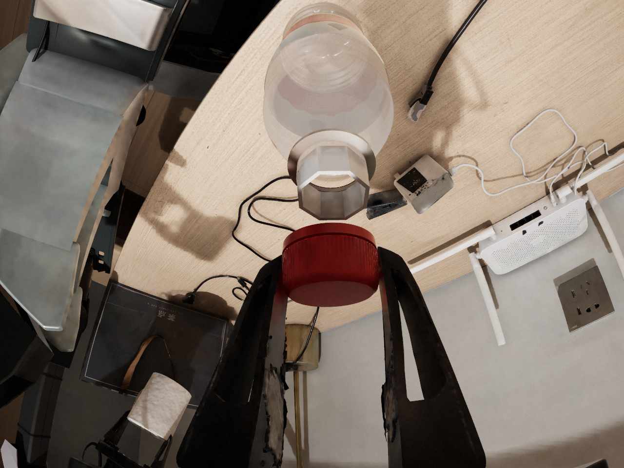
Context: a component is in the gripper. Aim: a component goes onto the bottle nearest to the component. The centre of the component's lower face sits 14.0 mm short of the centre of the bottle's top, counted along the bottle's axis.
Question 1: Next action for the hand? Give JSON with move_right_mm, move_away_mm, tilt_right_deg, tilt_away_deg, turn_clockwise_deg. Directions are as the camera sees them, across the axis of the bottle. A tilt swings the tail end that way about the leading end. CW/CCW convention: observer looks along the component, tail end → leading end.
{"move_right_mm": 2.1, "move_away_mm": -8.5, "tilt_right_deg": -1, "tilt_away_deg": -8, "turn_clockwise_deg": 0}
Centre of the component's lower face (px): (329, 246)
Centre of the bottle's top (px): (333, 197)
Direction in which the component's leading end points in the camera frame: [-0.02, -0.87, 0.49]
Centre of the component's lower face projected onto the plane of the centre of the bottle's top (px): (328, 214)
